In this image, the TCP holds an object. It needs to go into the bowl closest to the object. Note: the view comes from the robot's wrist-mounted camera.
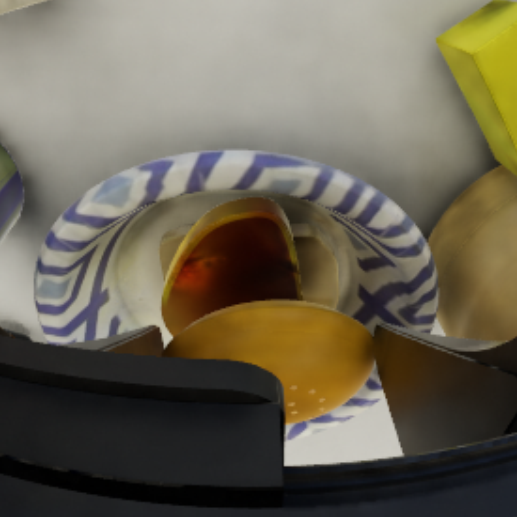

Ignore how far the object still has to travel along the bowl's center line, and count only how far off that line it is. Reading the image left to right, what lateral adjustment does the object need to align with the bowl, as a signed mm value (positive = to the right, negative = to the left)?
-10.0 mm
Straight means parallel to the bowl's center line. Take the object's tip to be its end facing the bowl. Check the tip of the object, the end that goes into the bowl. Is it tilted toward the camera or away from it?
Toward the camera
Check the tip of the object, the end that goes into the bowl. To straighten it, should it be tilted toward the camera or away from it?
Away from it
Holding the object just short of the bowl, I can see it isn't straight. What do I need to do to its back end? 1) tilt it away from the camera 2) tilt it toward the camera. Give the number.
2
